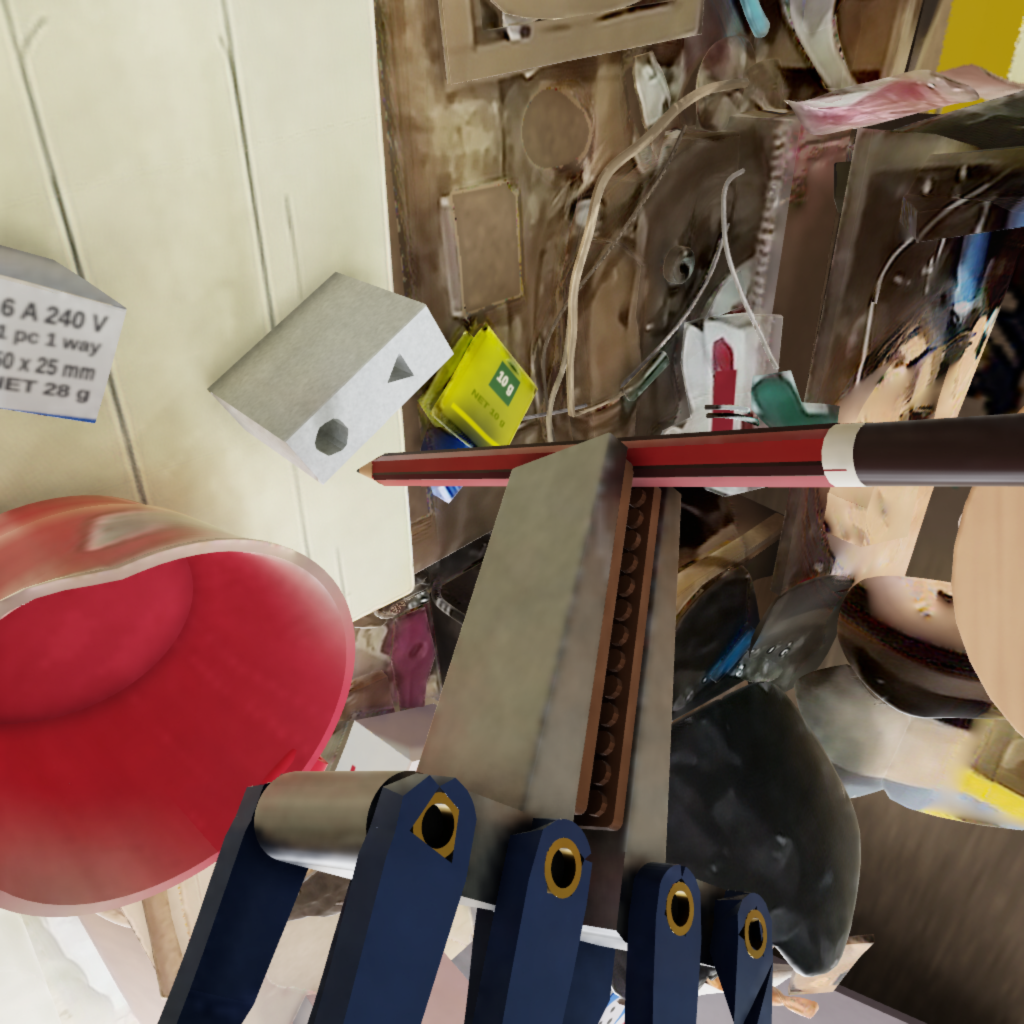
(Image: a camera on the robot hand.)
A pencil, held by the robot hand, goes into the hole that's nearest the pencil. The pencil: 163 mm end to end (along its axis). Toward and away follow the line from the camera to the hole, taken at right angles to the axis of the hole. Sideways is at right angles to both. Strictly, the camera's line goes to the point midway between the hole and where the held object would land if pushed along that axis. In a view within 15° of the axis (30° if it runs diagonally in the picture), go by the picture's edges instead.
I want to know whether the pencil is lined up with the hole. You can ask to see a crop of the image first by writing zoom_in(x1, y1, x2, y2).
zoom_in(280, 370, 440, 530)
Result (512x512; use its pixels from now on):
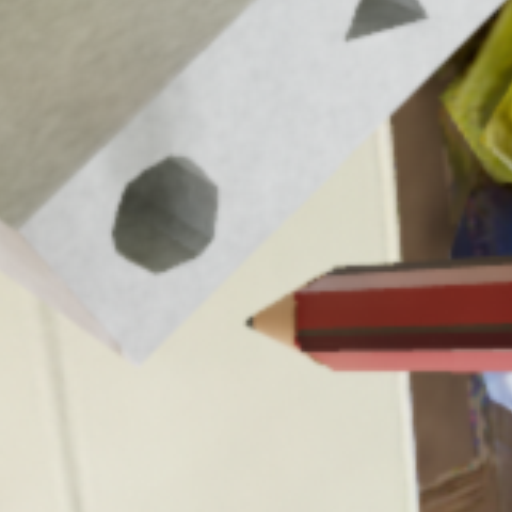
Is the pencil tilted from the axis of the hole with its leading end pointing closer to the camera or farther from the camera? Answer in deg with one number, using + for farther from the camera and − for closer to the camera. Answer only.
18
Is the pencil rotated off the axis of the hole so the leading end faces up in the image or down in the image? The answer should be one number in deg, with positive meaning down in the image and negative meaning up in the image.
15
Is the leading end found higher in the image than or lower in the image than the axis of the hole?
lower
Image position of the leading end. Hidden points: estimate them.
(247, 322)
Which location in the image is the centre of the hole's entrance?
(167, 216)
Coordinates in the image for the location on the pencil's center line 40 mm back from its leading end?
(502, 314)
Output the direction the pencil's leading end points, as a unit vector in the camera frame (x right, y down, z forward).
[-0.61, -0.03, 0.80]
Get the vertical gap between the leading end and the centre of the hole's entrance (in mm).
17.3 mm
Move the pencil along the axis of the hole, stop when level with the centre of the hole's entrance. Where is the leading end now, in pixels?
(140, 252)
